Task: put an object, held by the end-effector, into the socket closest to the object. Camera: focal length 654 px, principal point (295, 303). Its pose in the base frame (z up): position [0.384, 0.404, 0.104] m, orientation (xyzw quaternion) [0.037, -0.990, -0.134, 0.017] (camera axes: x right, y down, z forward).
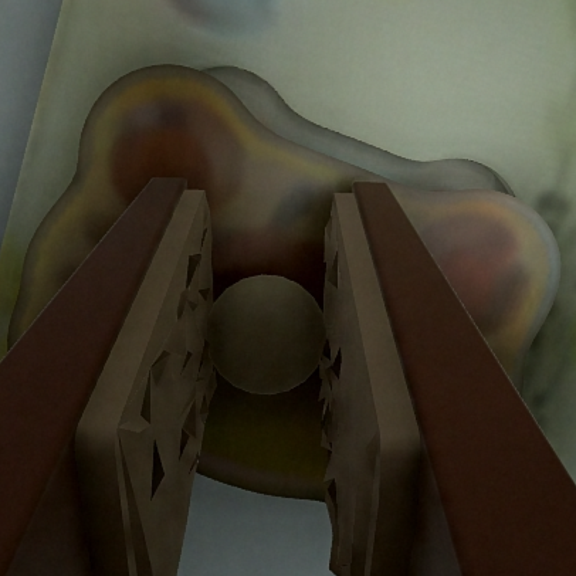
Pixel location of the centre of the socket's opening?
(311, 259)
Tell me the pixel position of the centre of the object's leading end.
(286, 311)
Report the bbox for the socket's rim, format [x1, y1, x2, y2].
[103, 69, 516, 425]
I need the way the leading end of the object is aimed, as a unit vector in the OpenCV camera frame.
[-0.02, -0.13, 0.99]
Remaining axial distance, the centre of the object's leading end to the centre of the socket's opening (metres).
Can't tell exactly when looking along the axis: roughly 0.0150 to 0.0260 m. A side view would settle it.
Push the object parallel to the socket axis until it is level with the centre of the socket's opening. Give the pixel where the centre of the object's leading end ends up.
(284, 272)
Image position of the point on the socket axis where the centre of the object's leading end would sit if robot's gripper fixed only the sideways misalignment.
(319, 296)
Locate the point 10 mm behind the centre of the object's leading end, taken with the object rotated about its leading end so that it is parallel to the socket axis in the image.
(286, 337)
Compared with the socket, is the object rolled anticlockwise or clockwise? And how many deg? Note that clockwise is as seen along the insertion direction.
0 deg
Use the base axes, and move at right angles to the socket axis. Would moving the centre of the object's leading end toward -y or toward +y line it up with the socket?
-y
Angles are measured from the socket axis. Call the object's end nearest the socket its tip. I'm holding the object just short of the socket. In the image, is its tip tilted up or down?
Down
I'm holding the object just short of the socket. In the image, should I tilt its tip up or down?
Up
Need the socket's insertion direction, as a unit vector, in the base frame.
[0.00, 0.00, -1.00]
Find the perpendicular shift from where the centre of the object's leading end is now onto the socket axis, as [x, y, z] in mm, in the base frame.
[-3.9, -2.2, 0.0]
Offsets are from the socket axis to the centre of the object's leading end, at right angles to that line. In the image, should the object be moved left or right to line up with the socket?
Right
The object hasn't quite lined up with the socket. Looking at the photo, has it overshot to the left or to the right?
It has overshot to the left.
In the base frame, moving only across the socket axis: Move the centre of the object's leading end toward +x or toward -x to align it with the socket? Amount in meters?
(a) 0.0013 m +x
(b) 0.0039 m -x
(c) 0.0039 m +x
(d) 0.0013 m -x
b
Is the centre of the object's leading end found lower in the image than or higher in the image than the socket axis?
lower
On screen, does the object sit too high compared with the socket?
No
